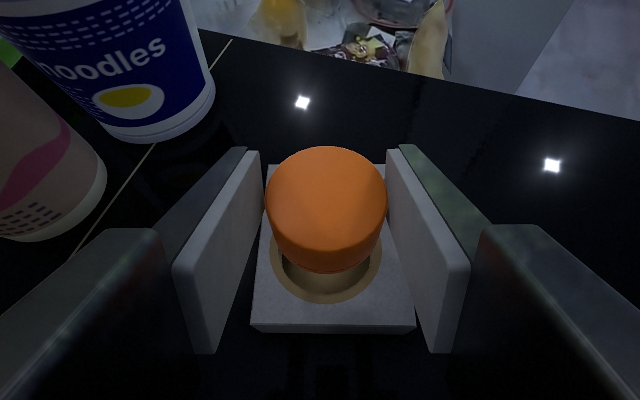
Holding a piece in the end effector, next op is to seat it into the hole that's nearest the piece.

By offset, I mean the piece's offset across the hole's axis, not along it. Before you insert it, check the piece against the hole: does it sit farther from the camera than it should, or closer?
Closer
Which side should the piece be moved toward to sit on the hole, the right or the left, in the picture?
left
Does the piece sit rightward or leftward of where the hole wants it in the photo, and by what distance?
Rightward, 0.8 mm
